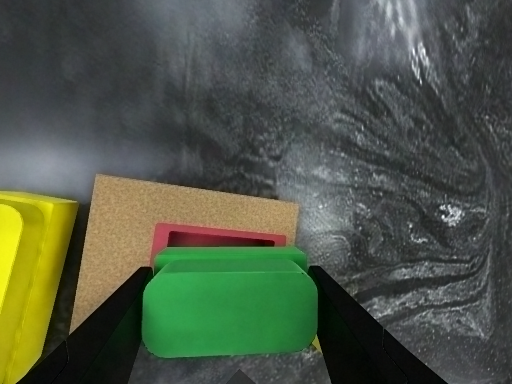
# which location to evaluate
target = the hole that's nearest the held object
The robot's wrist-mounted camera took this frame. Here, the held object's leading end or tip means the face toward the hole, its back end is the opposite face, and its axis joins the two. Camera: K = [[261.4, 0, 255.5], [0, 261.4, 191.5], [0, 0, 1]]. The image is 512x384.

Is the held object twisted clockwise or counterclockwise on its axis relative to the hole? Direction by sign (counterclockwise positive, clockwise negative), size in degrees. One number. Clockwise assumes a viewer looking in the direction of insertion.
6.9

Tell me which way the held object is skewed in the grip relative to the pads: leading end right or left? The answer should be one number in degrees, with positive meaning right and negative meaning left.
0.9
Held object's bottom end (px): (231, 279)
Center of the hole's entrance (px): (221, 263)
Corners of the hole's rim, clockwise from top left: (169, 230), (275, 240), (268, 292), (160, 289)
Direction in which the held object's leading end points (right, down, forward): [-0.10, 0.03, 0.99]
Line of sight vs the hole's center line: 17.7 deg
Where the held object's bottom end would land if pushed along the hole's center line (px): (220, 263)
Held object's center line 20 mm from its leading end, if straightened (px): (242, 294)
